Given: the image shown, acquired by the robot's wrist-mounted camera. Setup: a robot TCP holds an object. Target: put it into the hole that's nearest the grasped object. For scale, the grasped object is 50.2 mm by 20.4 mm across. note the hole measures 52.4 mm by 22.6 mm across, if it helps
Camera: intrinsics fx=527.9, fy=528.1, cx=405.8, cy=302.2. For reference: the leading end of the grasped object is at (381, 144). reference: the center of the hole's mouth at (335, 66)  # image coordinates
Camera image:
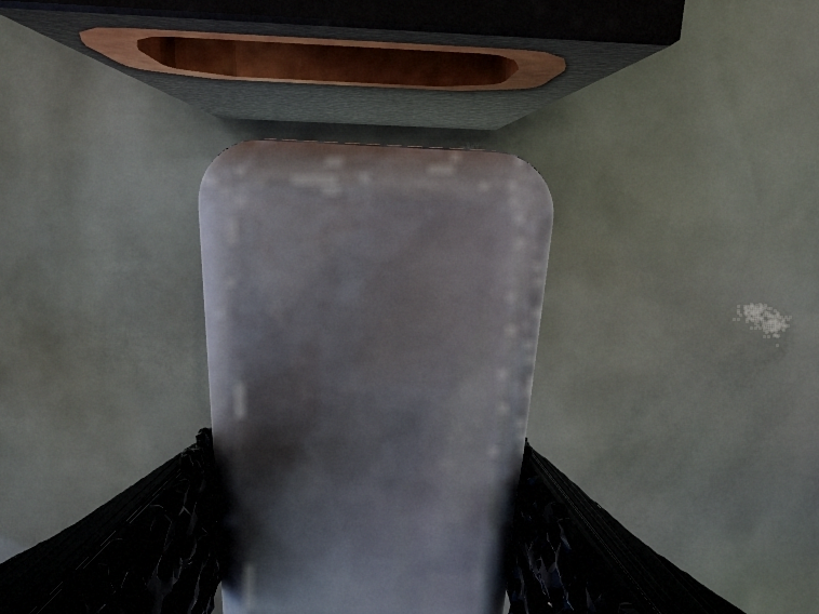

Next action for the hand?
Swing the object's tail end 5 deg nearer to the camera, pivoting on its leading end. Turn it 2 deg clockwise, as seen from its tail end. Move the object 6.7 mm to the left and 4.7 mm further from the camera. Then slide it straight in.
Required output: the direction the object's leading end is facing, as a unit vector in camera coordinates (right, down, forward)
[0.05, -0.96, -0.28]
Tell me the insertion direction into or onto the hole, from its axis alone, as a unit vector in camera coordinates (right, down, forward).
[0.03, -0.98, -0.21]
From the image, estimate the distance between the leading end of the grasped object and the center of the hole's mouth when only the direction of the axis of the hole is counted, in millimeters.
11.0
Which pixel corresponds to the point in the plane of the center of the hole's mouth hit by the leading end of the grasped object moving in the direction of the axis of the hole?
(382, 61)
